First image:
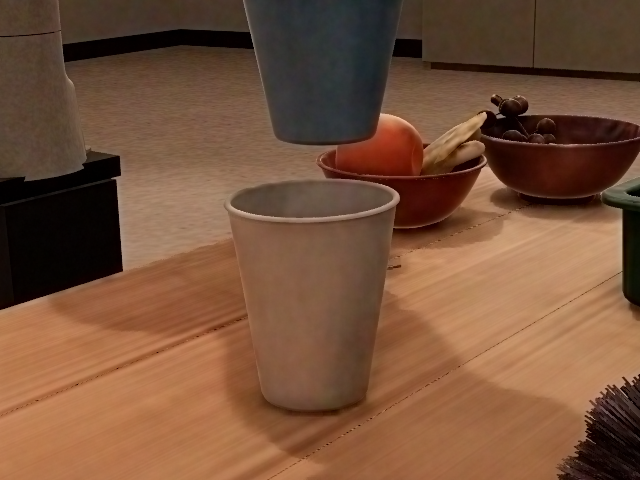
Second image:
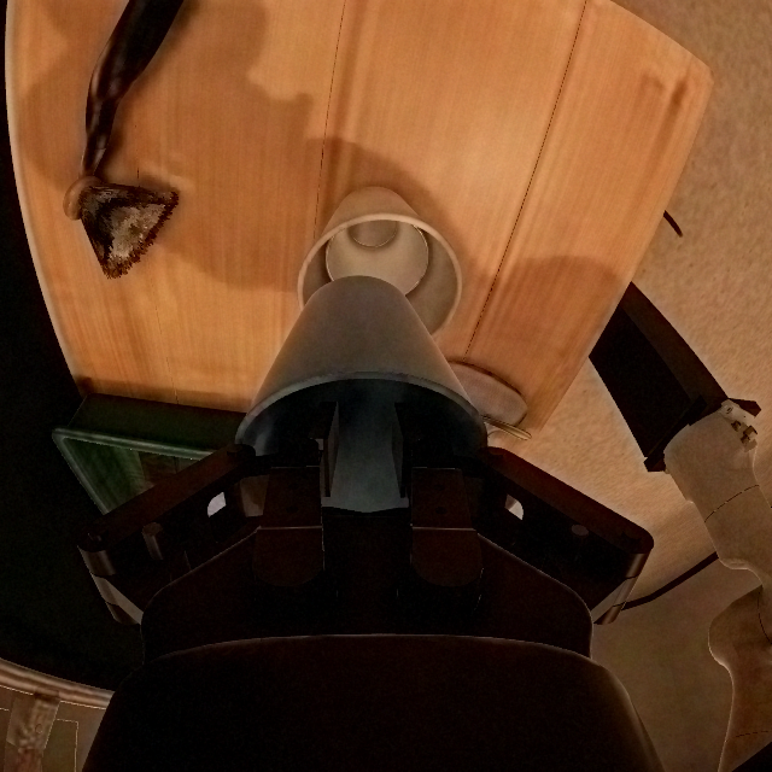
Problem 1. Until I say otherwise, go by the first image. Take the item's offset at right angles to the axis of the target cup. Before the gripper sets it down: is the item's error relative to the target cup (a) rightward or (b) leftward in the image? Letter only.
a

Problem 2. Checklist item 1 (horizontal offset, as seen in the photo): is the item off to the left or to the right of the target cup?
Right

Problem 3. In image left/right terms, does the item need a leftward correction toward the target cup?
Yes

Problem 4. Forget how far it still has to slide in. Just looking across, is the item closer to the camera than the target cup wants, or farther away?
closer

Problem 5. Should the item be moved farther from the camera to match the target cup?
Yes
